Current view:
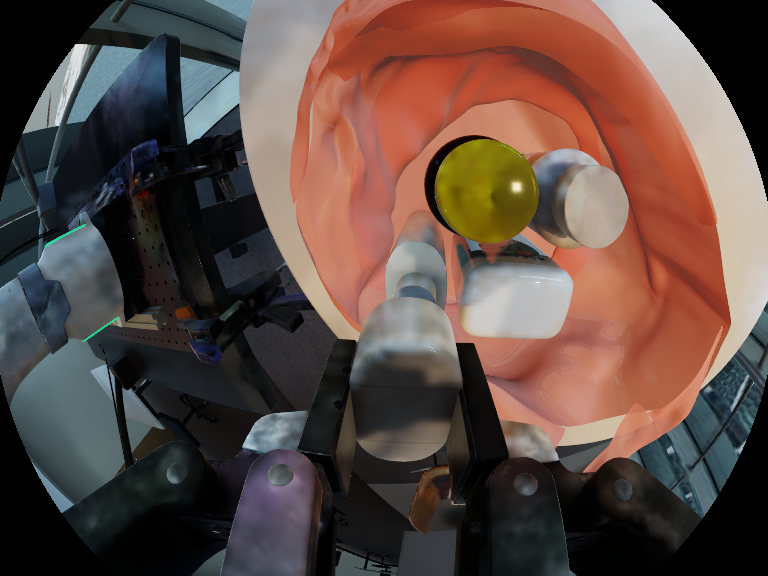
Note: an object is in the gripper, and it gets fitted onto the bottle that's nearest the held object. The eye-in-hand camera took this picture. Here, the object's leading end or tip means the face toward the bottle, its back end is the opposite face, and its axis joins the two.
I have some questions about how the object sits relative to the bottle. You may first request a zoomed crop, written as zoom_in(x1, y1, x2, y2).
zoom_in(330, 200, 550, 420)
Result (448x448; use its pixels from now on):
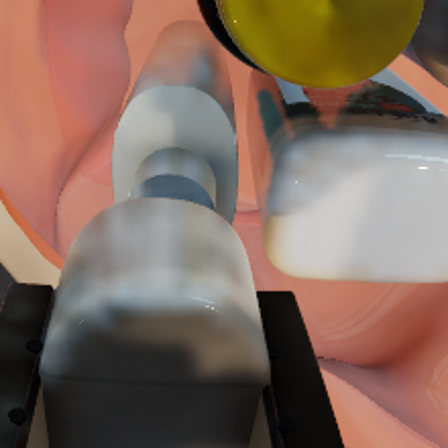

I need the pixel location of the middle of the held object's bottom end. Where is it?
[152, 336]

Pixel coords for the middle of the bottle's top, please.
[169, 215]

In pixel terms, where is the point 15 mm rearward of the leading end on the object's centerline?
[150, 410]

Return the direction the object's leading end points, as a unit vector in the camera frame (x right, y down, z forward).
[0.07, -0.40, 0.91]

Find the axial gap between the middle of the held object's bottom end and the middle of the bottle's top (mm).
34.4

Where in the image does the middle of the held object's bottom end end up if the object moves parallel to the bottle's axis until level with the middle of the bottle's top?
[169, 222]

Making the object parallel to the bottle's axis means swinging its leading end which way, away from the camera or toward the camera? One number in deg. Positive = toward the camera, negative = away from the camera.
2

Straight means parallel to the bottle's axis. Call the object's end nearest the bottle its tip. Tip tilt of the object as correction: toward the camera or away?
As correction, the tip should be tilted 2° toward the camera.

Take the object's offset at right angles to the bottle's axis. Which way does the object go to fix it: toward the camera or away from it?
Toward the camera, 1.7 mm.

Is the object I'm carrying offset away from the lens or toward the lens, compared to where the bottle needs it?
It's offset away from the lens.

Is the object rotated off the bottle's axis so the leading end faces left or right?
Left
